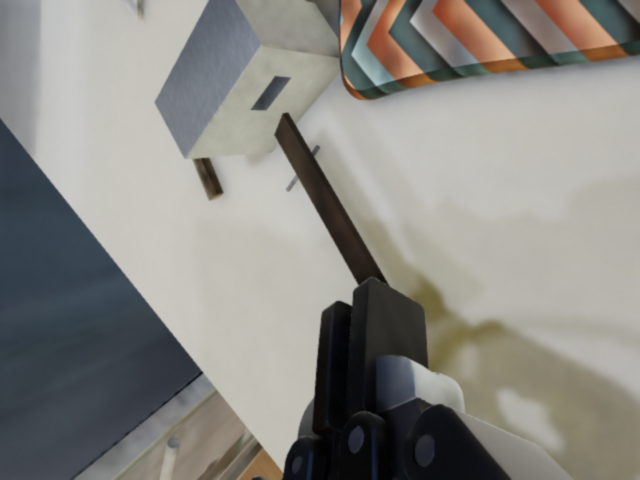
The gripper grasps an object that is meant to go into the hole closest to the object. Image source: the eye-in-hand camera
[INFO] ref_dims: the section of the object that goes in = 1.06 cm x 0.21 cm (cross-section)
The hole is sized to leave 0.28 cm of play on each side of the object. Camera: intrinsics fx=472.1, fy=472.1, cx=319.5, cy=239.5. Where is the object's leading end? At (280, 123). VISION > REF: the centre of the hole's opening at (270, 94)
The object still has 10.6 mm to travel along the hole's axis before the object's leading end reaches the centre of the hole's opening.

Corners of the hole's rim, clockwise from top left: (275, 76), (291, 77), (266, 110), (250, 110)
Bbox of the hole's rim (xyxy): [250, 76, 291, 110]
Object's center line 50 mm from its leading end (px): (355, 252)
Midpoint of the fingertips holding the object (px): (372, 307)
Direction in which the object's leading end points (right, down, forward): [-0.48, -0.85, 0.23]
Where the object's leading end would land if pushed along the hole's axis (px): (265, 98)
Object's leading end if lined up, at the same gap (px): (285, 119)
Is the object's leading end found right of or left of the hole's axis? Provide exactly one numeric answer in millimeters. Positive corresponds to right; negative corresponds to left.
-2
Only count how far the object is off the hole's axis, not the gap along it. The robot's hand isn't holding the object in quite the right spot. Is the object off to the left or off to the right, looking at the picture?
It's off to the left.
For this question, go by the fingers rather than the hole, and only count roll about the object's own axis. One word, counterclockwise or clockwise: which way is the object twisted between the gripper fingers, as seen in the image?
counterclockwise
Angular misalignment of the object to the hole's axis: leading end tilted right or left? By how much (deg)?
Right, 1°
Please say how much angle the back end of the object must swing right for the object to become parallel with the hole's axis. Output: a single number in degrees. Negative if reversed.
1
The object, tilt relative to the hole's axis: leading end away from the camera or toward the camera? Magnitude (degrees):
Away, 1°
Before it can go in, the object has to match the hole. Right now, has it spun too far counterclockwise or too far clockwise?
counterclockwise
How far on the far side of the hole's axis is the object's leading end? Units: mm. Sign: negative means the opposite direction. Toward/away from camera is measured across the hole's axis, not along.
1
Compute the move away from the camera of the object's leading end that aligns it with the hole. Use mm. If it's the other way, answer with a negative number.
-1
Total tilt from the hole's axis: 2°
